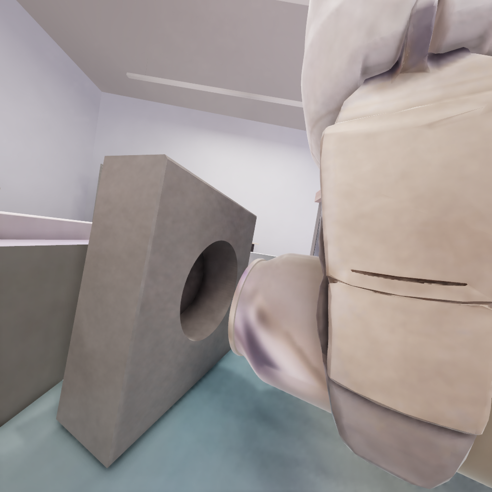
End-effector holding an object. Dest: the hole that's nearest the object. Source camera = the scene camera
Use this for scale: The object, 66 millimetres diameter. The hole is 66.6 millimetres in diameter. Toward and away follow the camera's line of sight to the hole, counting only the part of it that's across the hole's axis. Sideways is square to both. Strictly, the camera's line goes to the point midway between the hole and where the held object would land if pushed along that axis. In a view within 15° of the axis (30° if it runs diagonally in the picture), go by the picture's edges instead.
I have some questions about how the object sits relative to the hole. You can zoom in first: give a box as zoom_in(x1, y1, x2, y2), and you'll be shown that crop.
zoom_in(130, 180, 380, 430)
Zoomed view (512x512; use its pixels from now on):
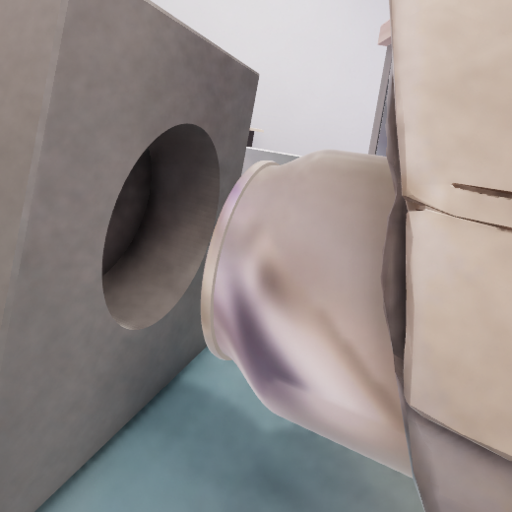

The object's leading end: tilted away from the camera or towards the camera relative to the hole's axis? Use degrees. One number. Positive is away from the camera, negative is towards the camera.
+4

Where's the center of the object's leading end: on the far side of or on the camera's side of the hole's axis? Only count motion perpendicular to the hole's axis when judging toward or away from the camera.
Camera's side

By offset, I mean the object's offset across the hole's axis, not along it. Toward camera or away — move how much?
6.0 mm away from the camera.

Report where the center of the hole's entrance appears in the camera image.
(174, 223)

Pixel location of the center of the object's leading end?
(249, 253)

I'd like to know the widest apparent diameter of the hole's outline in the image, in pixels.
215 px

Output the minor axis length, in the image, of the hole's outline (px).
101 px

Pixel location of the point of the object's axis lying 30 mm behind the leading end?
(356, 284)

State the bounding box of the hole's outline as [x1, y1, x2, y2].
[101, 124, 219, 329]

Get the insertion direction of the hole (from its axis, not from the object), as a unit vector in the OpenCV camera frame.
[-0.91, -0.16, 0.38]

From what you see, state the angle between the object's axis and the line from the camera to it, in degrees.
69°

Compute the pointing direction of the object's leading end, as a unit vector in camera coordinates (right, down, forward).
[-0.89, -0.12, 0.44]

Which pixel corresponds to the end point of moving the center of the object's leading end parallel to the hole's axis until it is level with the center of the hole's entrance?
(163, 227)

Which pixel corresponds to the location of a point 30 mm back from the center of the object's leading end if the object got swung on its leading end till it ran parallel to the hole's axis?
(357, 286)
